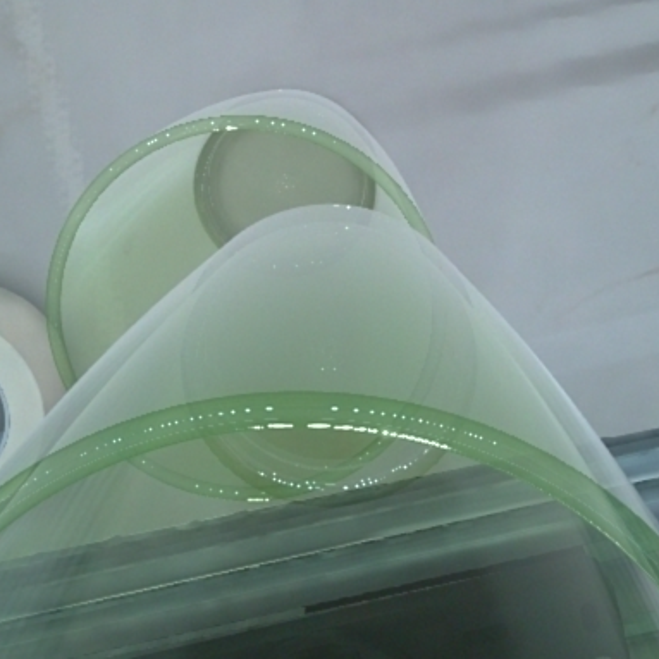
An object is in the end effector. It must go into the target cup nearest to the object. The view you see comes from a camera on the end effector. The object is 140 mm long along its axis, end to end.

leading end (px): (330, 347)
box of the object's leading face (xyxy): [183, 203, 477, 486]
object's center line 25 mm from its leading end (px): (328, 391)
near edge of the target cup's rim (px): (278, 131)
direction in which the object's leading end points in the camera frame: [0.00, -0.16, 0.99]
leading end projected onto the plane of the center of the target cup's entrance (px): (330, 341)

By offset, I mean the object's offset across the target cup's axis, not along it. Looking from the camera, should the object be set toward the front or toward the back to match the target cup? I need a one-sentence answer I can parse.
It should be set toward the front.

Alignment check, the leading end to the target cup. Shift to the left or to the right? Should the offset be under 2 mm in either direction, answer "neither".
left

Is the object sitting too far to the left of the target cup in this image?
No
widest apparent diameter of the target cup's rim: 377 px
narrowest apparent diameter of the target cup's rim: 359 px
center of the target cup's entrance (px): (245, 315)

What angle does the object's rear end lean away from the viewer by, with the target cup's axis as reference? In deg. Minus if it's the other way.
-1

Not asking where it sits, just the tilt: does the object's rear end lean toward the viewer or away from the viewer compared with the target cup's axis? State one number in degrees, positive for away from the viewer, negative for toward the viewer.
-1
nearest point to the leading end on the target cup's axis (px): (243, 322)
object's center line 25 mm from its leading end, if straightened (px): (326, 394)
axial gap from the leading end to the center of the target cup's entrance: 0.004 m
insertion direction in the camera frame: [0.01, -0.18, 0.98]
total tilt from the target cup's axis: 1°
